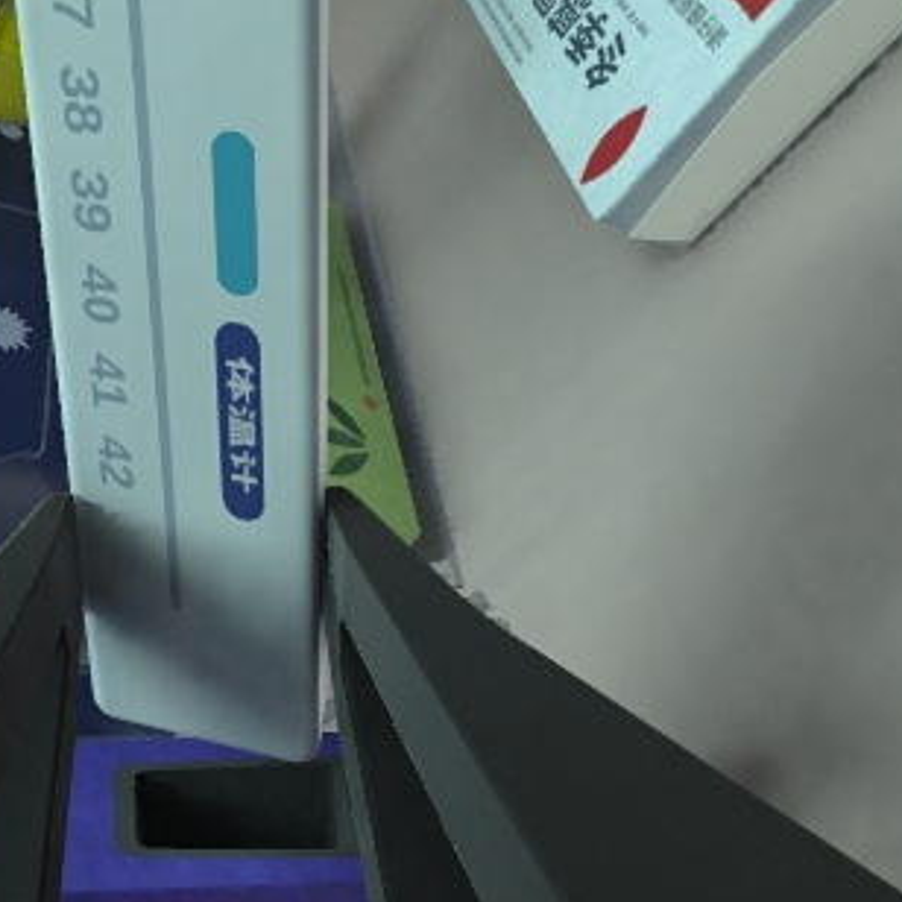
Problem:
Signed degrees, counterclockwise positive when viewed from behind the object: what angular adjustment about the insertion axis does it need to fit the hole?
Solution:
+15
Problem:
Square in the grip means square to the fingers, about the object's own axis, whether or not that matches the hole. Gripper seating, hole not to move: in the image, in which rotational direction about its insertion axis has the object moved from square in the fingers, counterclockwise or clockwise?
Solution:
Clockwise
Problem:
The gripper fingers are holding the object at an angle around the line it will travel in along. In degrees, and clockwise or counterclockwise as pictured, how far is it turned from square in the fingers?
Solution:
14 degrees, clockwise
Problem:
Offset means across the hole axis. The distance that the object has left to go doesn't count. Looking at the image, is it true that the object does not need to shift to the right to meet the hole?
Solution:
No
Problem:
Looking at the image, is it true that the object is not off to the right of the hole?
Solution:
Yes
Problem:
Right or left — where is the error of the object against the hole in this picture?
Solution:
Left
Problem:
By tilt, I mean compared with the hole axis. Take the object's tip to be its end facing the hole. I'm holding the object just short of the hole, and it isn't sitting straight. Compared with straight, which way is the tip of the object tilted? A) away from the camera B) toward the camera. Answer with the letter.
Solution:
B
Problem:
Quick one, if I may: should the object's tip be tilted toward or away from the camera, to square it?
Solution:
Away
